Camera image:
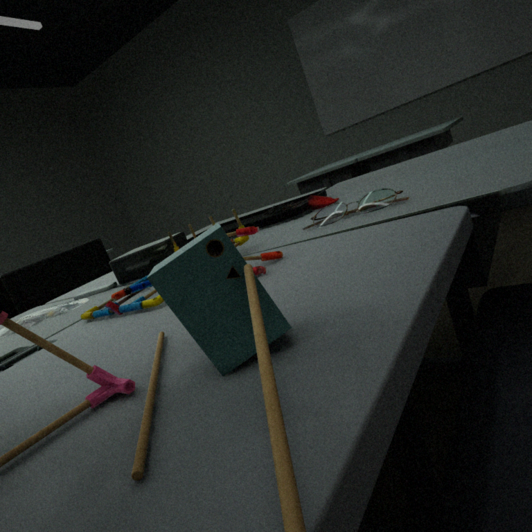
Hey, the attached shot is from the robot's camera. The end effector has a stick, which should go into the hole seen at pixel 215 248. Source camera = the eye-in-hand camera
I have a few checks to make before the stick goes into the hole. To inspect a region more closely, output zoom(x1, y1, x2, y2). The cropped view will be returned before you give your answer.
zoom(190, 210, 320, 340)
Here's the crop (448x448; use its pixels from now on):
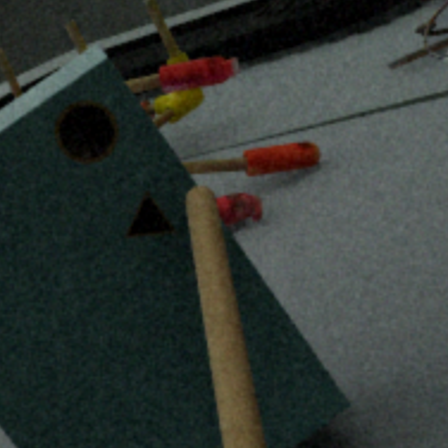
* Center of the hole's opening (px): x=86, y=132

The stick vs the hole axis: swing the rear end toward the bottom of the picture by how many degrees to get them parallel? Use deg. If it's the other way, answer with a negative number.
-16

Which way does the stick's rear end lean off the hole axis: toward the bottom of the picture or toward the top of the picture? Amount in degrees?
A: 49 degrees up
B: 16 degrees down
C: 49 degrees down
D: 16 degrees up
B
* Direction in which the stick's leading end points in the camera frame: [-0.12, -0.42, 0.90]

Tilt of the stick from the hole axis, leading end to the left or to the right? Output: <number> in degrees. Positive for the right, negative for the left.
2

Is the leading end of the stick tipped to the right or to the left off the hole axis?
Right
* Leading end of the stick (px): x=200, y=198
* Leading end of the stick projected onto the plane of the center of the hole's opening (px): x=192, y=188
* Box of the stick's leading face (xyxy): [185, 185, 215, 212]

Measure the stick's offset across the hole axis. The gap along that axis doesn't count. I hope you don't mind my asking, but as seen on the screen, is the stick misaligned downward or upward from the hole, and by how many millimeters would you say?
Downward, 9.5 mm

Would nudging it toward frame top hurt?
No

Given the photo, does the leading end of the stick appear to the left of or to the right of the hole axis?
Right

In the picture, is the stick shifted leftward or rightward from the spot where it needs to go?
It's shifted rightward.
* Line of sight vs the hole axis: 7 degrees
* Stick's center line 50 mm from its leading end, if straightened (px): x=249, y=265
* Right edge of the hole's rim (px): x=114, y=131
